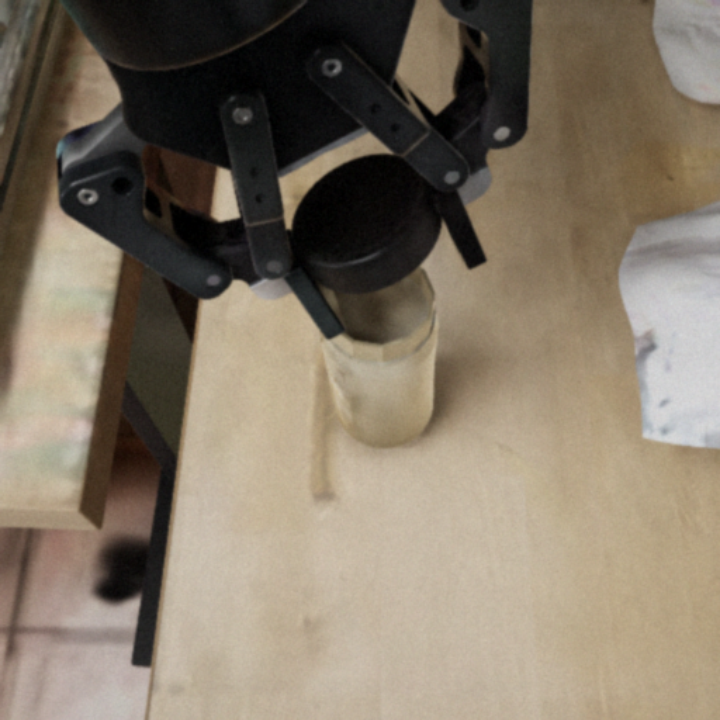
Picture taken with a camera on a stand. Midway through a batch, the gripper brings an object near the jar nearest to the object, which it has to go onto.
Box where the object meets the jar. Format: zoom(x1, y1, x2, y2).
zoom(180, 110, 470, 400)
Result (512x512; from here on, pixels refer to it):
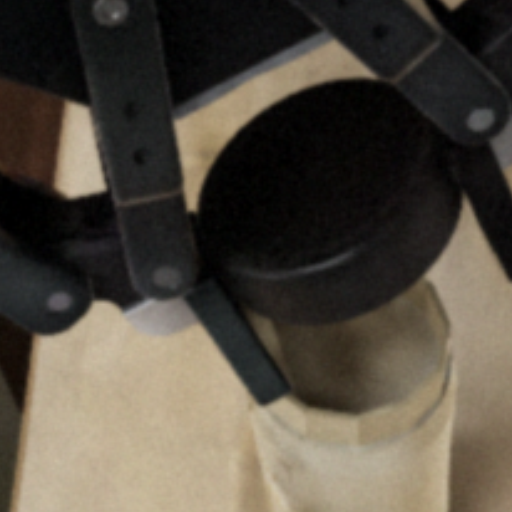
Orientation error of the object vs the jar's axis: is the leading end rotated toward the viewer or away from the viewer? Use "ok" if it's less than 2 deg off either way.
toward
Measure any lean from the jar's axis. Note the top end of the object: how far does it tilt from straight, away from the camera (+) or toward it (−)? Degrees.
10°
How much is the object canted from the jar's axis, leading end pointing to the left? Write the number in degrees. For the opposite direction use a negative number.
-20
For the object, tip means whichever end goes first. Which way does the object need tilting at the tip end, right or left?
Left
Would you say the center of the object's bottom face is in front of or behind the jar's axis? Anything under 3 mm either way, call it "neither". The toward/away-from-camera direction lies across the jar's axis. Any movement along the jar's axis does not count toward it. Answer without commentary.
neither
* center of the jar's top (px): (349, 332)
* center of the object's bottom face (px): (343, 225)
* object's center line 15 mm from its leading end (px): (313, 172)
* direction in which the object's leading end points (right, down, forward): [0.38, 0.55, 0.74]
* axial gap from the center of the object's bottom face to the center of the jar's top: 39 mm
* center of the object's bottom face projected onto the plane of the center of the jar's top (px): (347, 331)
